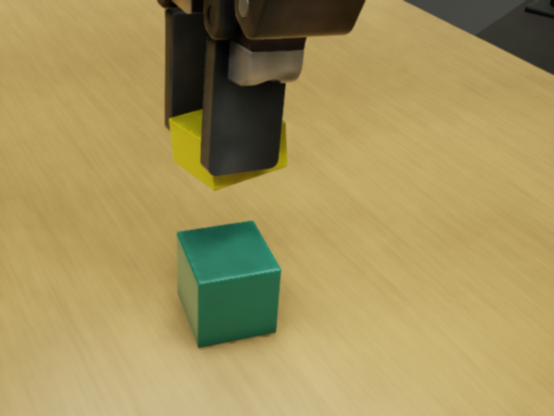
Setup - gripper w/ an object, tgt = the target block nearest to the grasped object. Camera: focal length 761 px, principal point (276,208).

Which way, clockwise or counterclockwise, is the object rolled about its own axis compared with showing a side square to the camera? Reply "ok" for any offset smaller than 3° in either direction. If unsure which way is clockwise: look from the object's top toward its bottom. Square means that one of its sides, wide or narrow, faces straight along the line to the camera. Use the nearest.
counterclockwise
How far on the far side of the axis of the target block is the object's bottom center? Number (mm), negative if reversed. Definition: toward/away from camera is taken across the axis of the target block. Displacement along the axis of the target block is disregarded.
2.2
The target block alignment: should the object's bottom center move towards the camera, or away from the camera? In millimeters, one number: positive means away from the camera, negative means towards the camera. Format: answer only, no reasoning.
-2.2
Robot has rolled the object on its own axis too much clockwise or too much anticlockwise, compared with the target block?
anticlockwise
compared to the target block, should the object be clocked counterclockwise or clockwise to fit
clockwise
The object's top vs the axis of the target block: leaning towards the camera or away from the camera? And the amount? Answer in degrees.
4.8° away
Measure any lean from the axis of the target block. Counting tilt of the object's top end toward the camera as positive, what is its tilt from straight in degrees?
-4.8°
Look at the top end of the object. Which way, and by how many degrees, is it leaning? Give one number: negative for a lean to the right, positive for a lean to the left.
+5.8°
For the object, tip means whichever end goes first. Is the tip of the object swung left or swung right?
It's swung right.
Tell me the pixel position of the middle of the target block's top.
(227,249)
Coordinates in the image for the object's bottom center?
(230,164)
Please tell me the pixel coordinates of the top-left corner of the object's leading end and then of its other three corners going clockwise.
(173,162), (244,140), (288,167), (214,192)
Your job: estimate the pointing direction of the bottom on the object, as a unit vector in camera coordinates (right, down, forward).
[0.04, 0.88, 0.48]
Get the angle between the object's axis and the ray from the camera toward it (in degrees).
64.8
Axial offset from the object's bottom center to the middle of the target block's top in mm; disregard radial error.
30.8 mm
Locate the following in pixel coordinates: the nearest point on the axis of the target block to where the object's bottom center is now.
(230,168)
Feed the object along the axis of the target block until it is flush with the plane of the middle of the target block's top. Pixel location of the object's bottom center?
(227,245)
